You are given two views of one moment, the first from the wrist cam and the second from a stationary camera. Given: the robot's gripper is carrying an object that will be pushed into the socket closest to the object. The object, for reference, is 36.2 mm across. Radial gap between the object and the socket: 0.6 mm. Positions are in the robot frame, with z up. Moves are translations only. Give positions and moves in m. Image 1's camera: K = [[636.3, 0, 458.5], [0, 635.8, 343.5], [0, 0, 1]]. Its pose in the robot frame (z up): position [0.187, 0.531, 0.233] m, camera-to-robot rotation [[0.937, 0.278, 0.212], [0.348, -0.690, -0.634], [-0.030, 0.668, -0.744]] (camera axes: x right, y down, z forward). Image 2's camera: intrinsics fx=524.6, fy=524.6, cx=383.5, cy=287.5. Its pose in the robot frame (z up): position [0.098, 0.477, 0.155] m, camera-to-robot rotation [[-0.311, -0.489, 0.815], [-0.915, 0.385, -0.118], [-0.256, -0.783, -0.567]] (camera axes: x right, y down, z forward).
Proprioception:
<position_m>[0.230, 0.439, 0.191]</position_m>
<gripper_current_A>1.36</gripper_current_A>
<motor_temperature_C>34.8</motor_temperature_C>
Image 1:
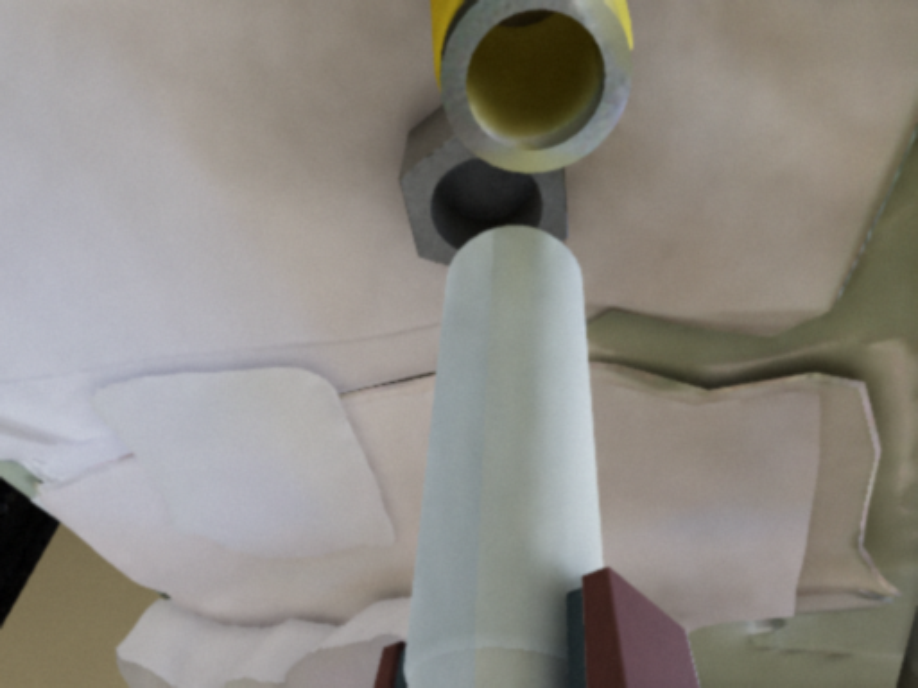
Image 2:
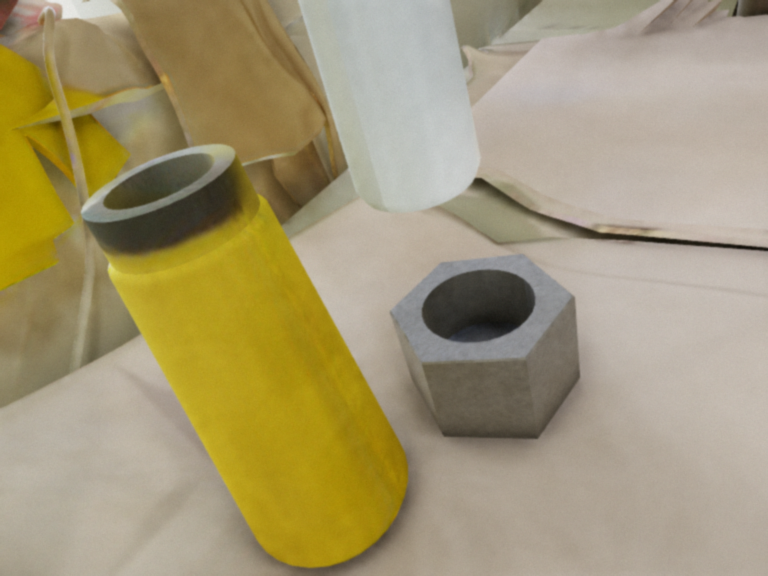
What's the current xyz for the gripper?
[0.230, 0.439, 0.191]
